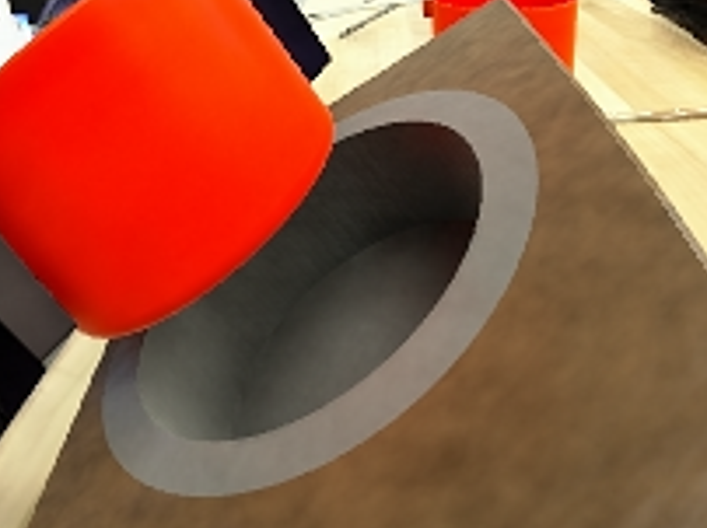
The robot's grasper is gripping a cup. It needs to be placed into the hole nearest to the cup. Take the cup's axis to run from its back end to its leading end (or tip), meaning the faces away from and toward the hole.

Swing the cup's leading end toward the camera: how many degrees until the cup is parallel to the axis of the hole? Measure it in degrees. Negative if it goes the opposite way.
-4.9
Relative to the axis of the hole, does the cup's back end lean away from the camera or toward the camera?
away
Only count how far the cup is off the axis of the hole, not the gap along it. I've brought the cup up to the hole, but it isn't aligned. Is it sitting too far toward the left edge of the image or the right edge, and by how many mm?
The left edge, 5.4 mm
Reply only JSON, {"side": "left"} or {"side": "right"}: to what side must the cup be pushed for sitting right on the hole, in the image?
{"side": "right"}
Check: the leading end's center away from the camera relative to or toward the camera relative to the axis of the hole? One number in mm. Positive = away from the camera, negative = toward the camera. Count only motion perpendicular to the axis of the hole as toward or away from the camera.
18.7
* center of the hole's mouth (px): [293, 261]
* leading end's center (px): [208, 226]
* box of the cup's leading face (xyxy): [89, 121, 339, 344]
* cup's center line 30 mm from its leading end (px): [79, 75]
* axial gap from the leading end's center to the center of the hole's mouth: 4.4 mm
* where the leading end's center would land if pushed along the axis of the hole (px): [226, 245]
